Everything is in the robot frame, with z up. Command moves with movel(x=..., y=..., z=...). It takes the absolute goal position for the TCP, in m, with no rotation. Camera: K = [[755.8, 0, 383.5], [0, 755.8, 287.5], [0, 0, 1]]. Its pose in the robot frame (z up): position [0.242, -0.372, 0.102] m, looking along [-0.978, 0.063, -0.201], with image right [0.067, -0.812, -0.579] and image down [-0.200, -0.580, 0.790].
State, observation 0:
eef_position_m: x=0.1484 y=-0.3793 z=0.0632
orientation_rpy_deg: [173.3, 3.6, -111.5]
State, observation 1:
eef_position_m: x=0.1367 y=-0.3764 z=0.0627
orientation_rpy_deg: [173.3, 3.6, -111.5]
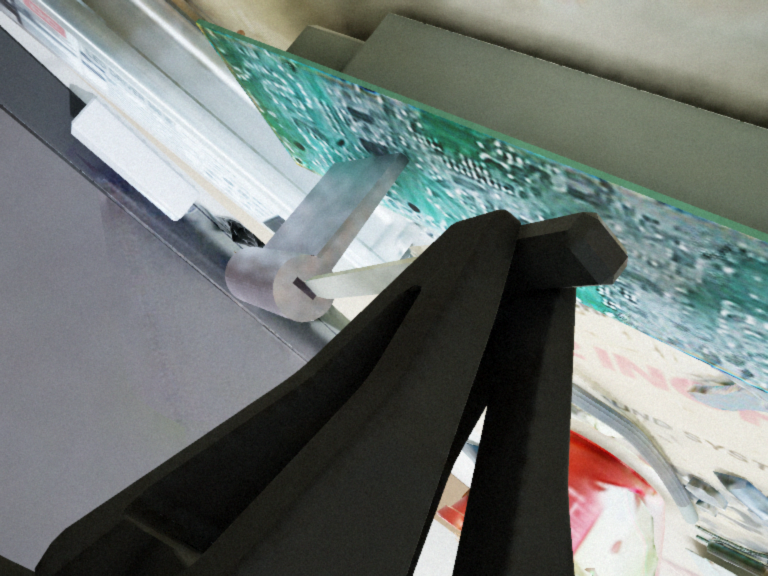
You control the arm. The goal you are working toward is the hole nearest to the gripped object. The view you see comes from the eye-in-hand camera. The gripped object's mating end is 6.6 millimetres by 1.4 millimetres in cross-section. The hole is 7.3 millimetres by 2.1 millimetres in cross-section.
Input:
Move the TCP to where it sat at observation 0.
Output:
movel(x=0.1484, y=-0.3793, z=0.0632)
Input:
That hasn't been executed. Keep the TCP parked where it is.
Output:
movel(x=0.1367, y=-0.3764, z=0.0627)
